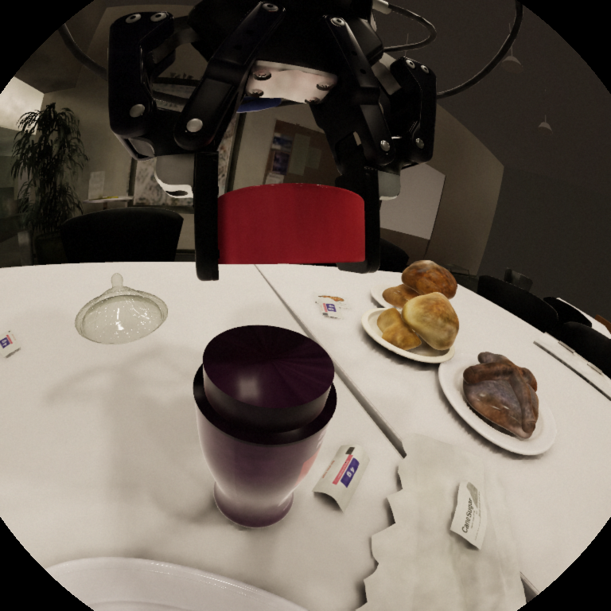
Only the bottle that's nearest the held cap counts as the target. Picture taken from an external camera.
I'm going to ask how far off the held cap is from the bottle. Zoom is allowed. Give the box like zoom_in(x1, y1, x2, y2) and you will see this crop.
zoom_in(140, 130, 520, 510)
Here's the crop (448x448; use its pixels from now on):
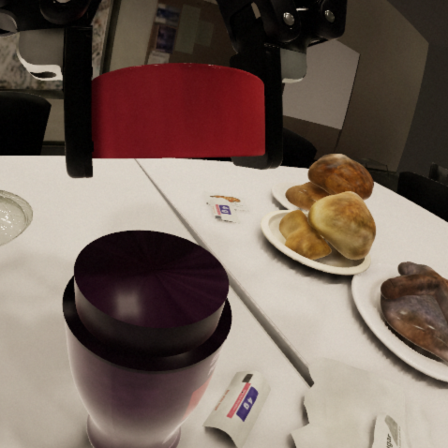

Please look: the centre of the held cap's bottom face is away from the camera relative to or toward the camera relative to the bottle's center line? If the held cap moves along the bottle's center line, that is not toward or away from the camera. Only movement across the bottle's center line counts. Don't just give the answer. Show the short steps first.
Bottom at x=176, y=153, bottle at x=152, y=269
Gap along the axis ≈ 27.6 mm
Pushed straight on, it lands at x=162, y=237
Its miss has a component of 32.9 px away from the camera
Scale that way ≈ 1.87 px/mm
Offset = 32.9 / 1.87 = 17.6 mm
Final answer: Away

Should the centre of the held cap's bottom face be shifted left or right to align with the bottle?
Left

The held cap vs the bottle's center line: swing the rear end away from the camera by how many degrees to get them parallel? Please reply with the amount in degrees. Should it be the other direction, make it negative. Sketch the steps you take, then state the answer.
If it were straight, the held cap would be seen about 76° from end-on
It's seen about 88° from end-on
Its rear end leans 88 - 76 = 12° away from the camera, so its bottom points toward the camera
Final answer: -12
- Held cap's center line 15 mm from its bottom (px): x=175, y=101
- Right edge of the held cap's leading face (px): x=261, y=153
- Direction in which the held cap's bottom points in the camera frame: [0.01, 0.98, 0.21]
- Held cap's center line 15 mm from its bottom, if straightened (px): x=185, y=101
